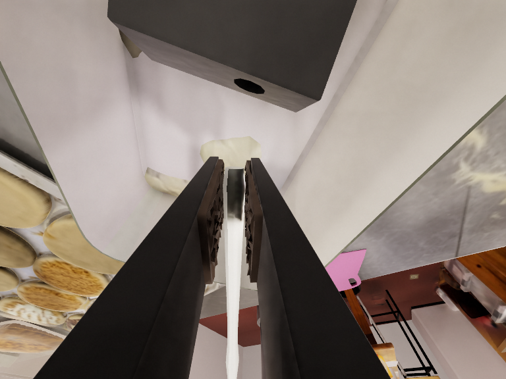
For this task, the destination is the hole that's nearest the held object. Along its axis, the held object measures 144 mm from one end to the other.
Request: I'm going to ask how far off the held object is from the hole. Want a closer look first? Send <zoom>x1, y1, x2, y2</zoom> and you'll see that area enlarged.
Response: <zoom>160, 50, 400, 290</zoom>
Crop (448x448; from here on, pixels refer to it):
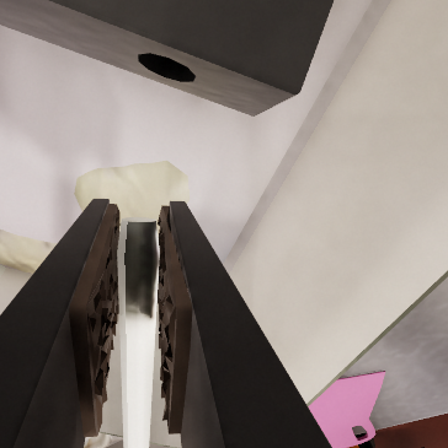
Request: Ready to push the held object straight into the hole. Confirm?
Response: No. Tilt the held object's tail end 14 degrees to the left, pivoting on its leading end. Shift the held object 3 mm to the left and 2 mm nearer to the camera. Then push it straight in.
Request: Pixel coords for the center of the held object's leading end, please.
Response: (139, 219)
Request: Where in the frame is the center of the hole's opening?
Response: (166, 68)
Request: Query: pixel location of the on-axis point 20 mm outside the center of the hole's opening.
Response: (139, 171)
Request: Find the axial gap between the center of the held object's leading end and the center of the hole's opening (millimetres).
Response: 30 mm
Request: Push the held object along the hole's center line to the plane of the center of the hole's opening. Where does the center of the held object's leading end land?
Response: (178, 76)
